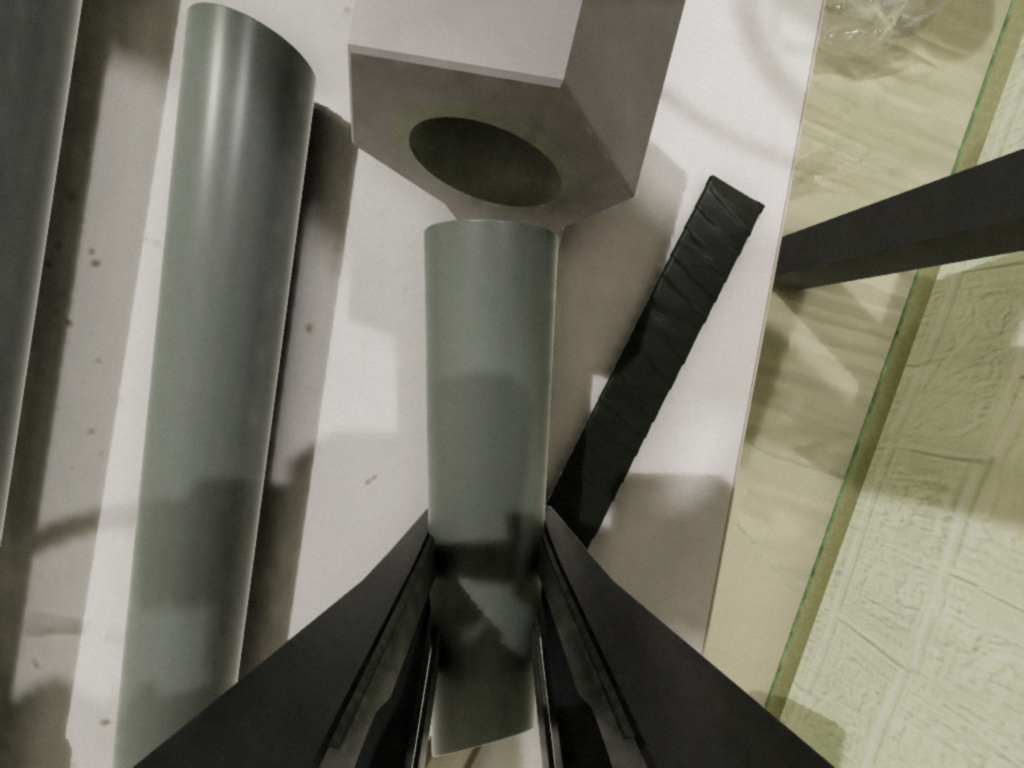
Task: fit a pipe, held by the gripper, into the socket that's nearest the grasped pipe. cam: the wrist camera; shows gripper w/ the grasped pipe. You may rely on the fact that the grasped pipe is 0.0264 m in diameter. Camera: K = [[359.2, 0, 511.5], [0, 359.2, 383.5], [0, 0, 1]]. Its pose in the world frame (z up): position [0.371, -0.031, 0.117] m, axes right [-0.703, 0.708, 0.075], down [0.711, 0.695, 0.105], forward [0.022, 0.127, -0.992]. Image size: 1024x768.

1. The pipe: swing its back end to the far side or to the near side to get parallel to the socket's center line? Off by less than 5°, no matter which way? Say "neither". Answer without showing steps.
neither
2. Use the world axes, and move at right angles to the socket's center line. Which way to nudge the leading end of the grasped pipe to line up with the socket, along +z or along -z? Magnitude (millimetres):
5.4 mm +z
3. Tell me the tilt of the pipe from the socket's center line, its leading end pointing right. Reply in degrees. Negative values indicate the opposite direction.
-13
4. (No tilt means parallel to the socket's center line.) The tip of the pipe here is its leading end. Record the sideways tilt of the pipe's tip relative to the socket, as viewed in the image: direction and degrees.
Left, 13°
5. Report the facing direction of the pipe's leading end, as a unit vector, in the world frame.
[-0.72, -0.69, 0.08]
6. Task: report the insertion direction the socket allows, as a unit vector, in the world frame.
[-0.86, -0.52, 0.00]
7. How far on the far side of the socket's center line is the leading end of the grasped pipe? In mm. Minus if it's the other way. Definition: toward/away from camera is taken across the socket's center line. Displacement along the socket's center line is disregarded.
5.2
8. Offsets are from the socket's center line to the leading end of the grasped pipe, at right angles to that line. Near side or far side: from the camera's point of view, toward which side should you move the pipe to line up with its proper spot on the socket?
Near side
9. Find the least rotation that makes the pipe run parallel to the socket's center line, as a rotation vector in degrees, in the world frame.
[2, -4, -12]
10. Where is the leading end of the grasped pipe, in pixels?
[491, 236]
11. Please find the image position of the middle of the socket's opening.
[486, 170]
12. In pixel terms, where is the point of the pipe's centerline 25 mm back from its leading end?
[489, 361]
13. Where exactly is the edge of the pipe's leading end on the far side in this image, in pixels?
[486, 248]
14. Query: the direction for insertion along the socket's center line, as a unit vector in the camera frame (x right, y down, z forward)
[0.24, -0.97, -0.09]
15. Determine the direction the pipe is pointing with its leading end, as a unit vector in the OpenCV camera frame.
[0.03, -0.98, -0.18]
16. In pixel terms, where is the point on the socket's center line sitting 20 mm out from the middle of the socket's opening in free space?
[462, 280]
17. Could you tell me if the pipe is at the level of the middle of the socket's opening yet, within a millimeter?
No
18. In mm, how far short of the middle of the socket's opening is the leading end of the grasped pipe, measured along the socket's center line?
9.4 mm
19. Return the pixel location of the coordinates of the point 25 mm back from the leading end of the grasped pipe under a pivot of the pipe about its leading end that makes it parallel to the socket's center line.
[463, 358]
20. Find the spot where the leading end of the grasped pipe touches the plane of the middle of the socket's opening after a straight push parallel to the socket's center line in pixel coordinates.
[502, 188]
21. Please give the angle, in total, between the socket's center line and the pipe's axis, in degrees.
13
